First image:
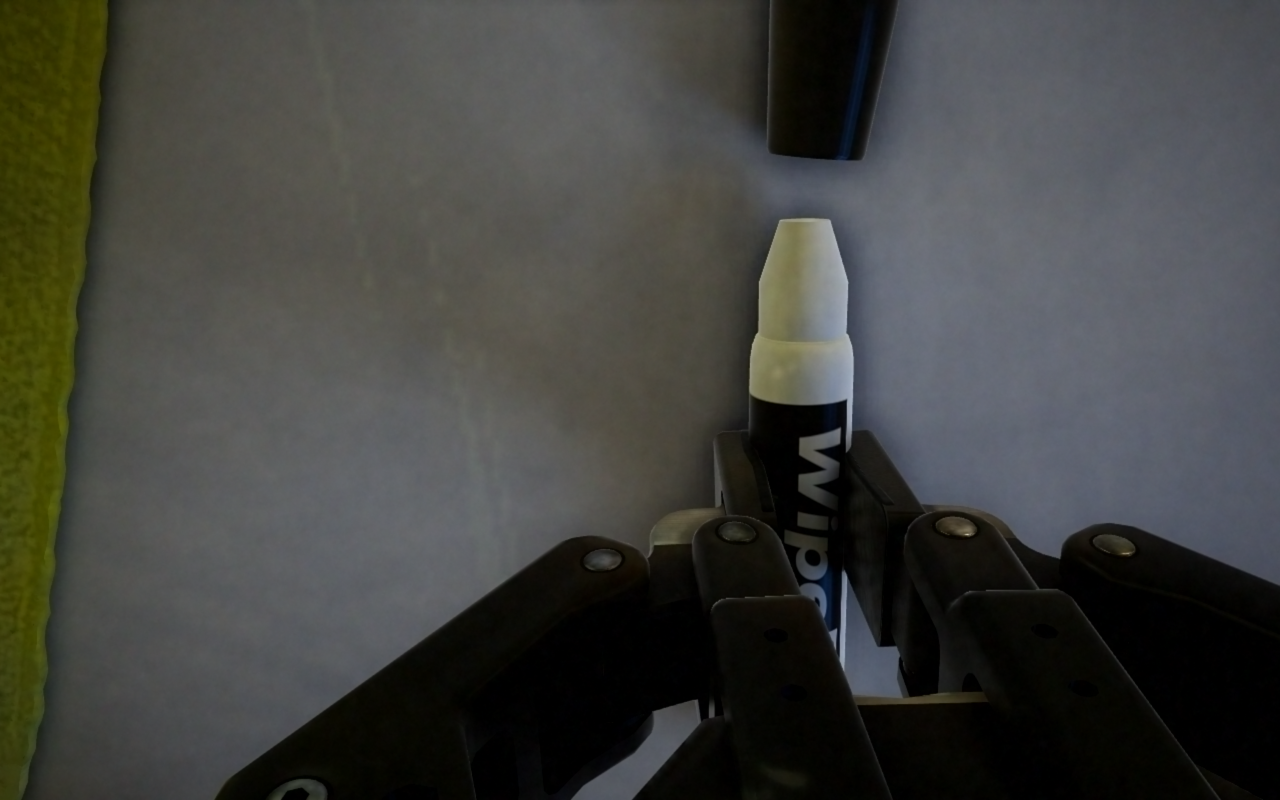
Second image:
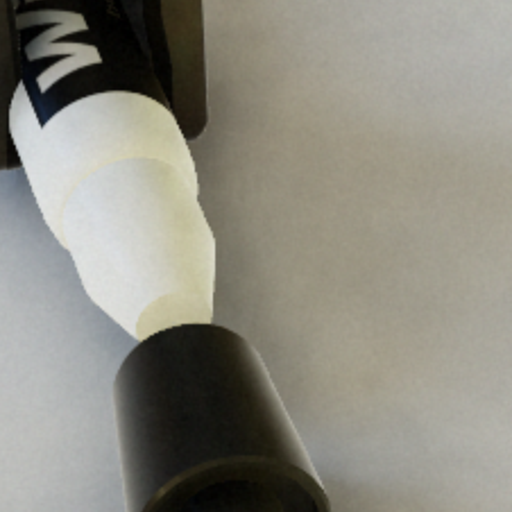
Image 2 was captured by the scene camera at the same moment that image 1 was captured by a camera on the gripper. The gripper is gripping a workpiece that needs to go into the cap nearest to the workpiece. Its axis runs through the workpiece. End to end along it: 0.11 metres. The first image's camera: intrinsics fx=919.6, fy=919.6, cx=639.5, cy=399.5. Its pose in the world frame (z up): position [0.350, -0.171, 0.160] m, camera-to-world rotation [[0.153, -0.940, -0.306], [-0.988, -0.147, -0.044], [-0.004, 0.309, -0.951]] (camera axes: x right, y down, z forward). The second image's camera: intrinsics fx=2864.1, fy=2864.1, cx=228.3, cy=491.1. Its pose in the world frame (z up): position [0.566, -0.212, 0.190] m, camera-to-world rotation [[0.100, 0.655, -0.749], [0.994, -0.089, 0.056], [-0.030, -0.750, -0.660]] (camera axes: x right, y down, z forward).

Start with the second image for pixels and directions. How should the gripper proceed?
Swing the workpiece's rear end 4° to the right and 5° away from the viewer, pivoting on its leading end. Then push it straight in.
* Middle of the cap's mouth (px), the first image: [815, 153]
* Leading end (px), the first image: [804, 220]
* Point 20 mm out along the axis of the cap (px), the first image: [799, 278]
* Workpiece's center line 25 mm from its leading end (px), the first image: [800, 371]
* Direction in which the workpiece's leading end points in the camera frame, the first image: [-0.02, -0.97, -0.26]
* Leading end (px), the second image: [173, 322]
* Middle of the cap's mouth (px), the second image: [188, 385]
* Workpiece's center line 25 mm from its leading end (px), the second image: [113, 176]
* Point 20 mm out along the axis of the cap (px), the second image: [154, 269]
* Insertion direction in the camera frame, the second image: [0.19, 0.63, -0.75]
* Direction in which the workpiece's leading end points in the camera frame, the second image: [0.27, 0.67, -0.69]
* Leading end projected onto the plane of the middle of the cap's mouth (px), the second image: [192, 384]
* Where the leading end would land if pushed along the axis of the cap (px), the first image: [812, 153]
